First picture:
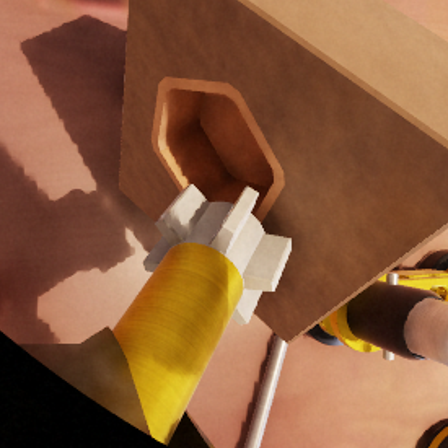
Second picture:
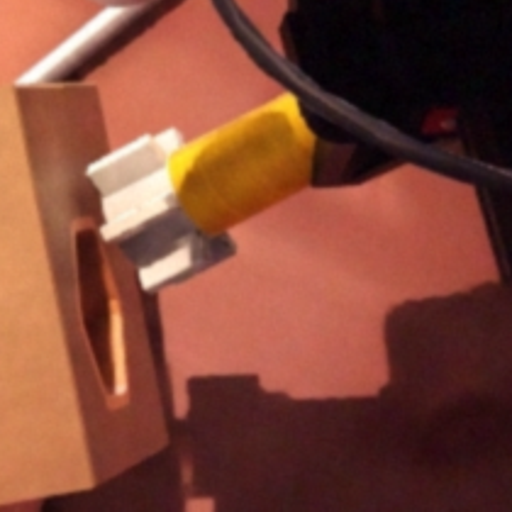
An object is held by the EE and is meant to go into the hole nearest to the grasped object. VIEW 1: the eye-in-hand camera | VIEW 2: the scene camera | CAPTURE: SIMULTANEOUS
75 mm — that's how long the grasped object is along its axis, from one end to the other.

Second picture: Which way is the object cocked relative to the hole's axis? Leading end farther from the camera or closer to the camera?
farther
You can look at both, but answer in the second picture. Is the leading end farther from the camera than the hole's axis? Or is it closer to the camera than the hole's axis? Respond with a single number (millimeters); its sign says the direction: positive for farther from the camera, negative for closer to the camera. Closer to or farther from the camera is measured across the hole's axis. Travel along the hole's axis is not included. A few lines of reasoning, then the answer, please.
The second picture: leading end at (127, 228), hole at (100, 312)
The first picture: leading end at (228, 234), hole at (209, 159)
Let g be the gap along the axis, d the offset away from the second picture's camera, and s the offset downward in the second picture
s ≈ -16.7 mm
In the second picture it looks 9.2 mm out along the axis: 0.98 g + 0.21 d = 9.2
In the first picture it looks 18.8 mm across the axis (down is positive): 0.41 d - 0.91 s = 18.8
Solving: g = 7.5 mm, d = 8.8 mm
=> 8.8
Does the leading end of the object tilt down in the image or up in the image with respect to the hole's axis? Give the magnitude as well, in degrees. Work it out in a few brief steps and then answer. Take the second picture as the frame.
Leading end at (127, 228)
30 mm back along its center line: (242, 168)
If it were straight, that would be at (261, 202)
The difference has a component of 35.8 px up in the image
At about 4.65 px/mm, that's 35.8 / 4.65 = 7.7 mm
Its rear end leans asin(7.7 / 30) = 15° that way, so its leading end points down in the image
=> down, 15 degrees
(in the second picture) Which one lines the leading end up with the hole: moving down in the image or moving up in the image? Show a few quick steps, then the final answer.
Leading end at (127, 228), hole at (100, 312)
Gap along the axis ≈ 7.6 mm
Pushed straight in, it lands at (94, 235)
Its miss has a component of 77.0 px up in the image
Scale that way ≈ 4.61 px/mm
Offset = 77.0 / 4.61 = 16.7 mm
=> down
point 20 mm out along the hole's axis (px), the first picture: (156, 198)
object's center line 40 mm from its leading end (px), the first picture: (159, 349)
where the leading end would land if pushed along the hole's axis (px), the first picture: (245, 218)
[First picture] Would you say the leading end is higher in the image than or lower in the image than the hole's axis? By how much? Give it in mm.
lower, 18.6 mm
